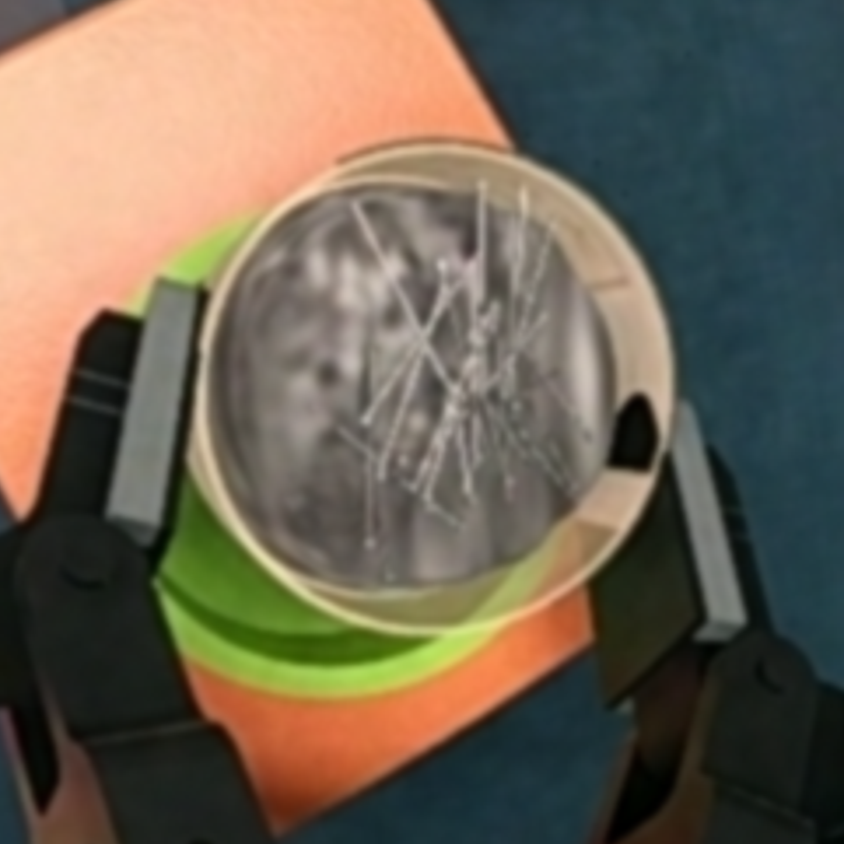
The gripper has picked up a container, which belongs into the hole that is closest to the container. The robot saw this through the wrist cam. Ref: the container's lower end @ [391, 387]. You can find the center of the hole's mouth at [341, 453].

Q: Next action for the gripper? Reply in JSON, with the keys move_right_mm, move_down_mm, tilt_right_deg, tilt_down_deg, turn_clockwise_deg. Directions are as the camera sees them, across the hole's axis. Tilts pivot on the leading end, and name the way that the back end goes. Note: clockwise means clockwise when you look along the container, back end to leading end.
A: {"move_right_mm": -5.9, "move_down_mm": 9.3, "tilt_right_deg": -2, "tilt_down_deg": 1, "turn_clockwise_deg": 0}
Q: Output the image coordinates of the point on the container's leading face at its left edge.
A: [174, 387]
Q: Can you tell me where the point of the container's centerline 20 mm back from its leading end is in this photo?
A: [437, 389]
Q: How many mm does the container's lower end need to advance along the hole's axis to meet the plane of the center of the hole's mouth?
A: Hard to tell from nearly end-on: probably 0 to 18 mm. A look from the side would settle it.
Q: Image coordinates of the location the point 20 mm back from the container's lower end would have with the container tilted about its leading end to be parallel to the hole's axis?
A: [432, 392]
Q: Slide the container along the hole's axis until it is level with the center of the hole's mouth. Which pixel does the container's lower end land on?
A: [383, 386]
